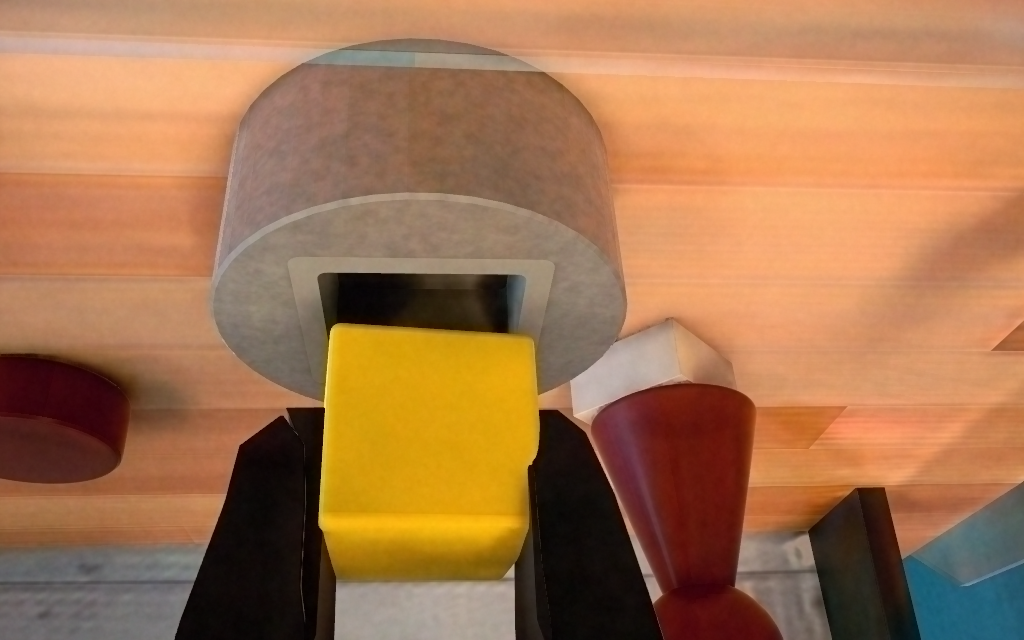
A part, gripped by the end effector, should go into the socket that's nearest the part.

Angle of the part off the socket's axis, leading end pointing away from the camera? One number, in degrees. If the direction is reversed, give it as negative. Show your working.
Leading end at (422, 371)
20 mm back along its center line: (422, 493)
If it were straight, that would be at (421, 492)
The difference has a component of 1.3 px away from the camera
At about 2.46 px/mm, that's 1.3 / 2.46 = 0.5 mm
Its rear end leans asin(0.5 / 20) = 1° that way, so its leading end points toward the camera
Answer: -1

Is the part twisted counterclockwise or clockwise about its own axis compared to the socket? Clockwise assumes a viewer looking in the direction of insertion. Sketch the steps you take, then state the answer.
Across its leading end, its midline runs from (327, 366) to (514, 376)
Matched to the socket, that would run from (327, 372) to (516, 371)
So it's rolled about 7° clockwise
Answer: clockwise

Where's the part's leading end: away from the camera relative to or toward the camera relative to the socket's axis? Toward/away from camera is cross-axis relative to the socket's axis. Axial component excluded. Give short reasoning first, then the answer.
Leading end at (422, 371), socket at (422, 327)
Gap along the axis ≈ 6.3 mm
Pushed straight in, it lands at (422, 337)
Its miss has a component of 9.5 px away from the camera
Scale that way ≈ 3.21 px/mm
Offset = 9.5 / 3.21 = 3.0 mm
Answer: away

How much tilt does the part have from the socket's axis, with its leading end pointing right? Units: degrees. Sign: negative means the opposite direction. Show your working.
Leading end at (422, 371)
20 mm back along its center line: (422, 493)
If it were straight, that would be at (421, 492)
The difference has a component of 0.7 px right
At about 6.88 px/mm, that's 0.7 / 6.88 = 0.1 mm
Its rear end leans asin(0.1 / 20) = 0° that way
Answer: 0

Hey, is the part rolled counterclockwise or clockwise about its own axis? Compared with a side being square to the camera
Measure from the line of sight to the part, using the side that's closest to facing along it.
clockwise

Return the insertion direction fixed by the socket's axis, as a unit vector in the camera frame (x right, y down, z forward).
[-0.05, -0.85, 0.52]

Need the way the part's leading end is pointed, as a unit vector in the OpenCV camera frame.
[-0.05, -0.86, 0.50]
